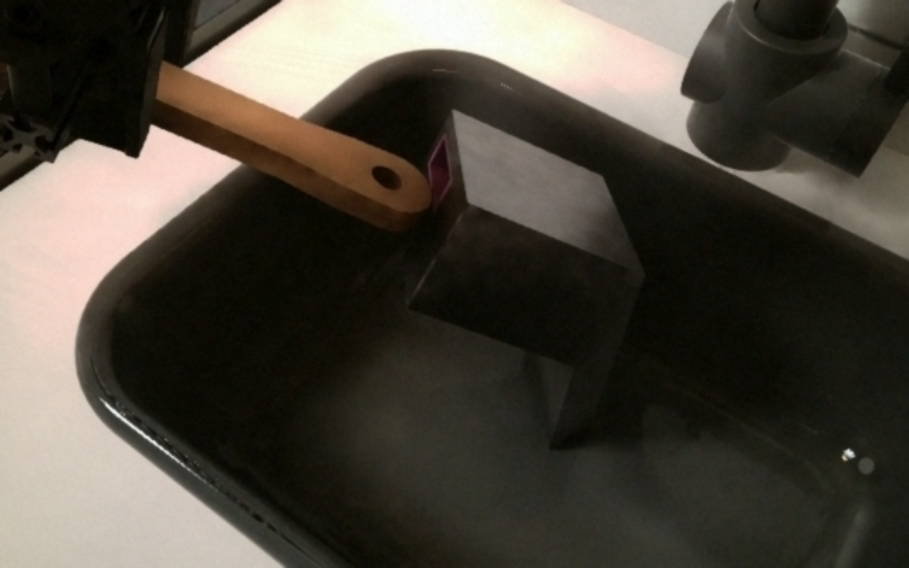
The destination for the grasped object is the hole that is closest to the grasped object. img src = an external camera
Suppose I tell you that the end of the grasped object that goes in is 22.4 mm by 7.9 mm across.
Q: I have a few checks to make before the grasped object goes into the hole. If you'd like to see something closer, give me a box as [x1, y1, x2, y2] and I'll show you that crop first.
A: [160, 20, 520, 380]
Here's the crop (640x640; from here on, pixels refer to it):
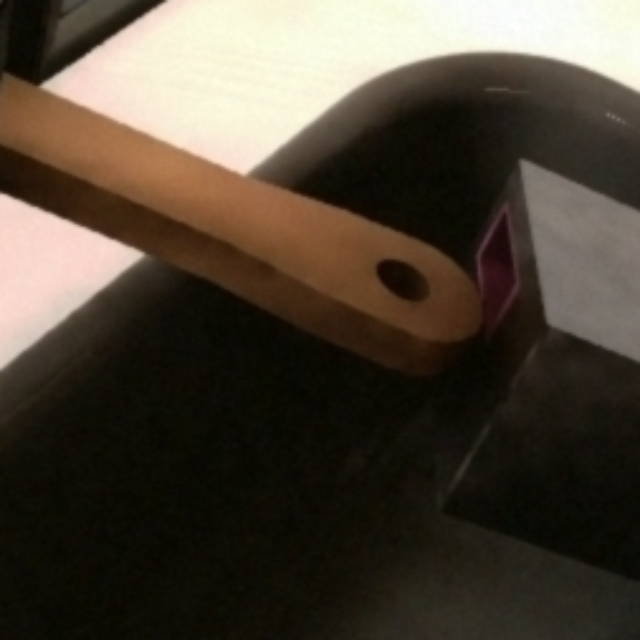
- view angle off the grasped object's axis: 74°
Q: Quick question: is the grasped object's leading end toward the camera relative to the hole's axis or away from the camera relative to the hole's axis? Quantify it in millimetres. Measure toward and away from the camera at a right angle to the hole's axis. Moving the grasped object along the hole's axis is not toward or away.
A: toward, 5 mm
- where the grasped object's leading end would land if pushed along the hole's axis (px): [480, 334]
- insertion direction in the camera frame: [0.89, 0.33, 0.33]
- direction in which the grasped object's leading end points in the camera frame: [0.88, 0.34, 0.34]
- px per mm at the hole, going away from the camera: 1.7
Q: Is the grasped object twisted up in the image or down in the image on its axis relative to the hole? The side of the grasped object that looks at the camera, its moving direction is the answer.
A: down
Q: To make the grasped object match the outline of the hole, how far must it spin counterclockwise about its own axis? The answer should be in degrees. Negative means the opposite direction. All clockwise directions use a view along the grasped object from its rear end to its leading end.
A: 10
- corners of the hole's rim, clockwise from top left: [505, 209], [516, 283], [487, 332], [479, 256]
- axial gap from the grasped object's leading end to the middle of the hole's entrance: 1 mm
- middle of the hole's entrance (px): [497, 269]
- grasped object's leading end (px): [473, 331]
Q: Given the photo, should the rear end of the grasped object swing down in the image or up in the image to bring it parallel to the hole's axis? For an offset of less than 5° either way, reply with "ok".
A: ok
